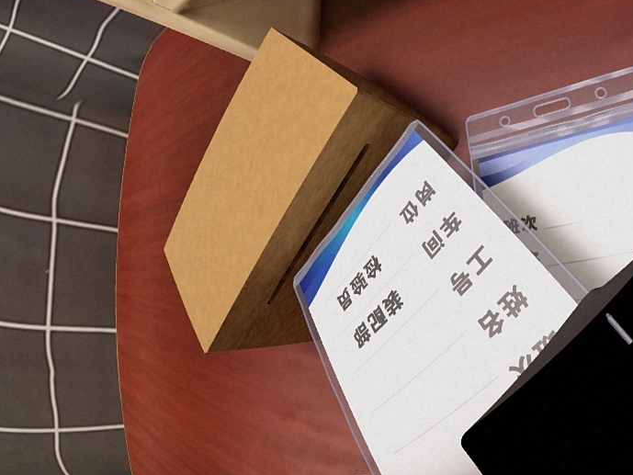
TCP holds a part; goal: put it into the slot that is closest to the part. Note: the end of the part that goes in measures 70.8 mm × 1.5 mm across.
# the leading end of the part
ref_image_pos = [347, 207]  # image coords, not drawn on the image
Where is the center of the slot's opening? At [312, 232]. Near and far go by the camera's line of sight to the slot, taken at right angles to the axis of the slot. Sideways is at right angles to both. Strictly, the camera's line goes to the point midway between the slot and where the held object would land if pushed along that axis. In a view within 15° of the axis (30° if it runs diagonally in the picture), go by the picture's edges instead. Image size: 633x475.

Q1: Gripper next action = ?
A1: Swing the part's rear end 9.4° right and 8.6° away from the camera, pivoting on its leading end. Move the part 0.014 m left and 0.008 m away from the camera. Then slide it straight in.

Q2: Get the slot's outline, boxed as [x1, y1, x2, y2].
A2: [269, 143, 367, 304]

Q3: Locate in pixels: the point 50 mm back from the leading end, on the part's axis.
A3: [423, 336]

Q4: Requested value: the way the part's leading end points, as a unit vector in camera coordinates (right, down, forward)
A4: [-0.39, -0.54, 0.74]

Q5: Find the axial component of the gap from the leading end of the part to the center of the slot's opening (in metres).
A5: 0.007 m

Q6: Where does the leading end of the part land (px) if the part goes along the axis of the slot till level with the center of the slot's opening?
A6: [335, 193]
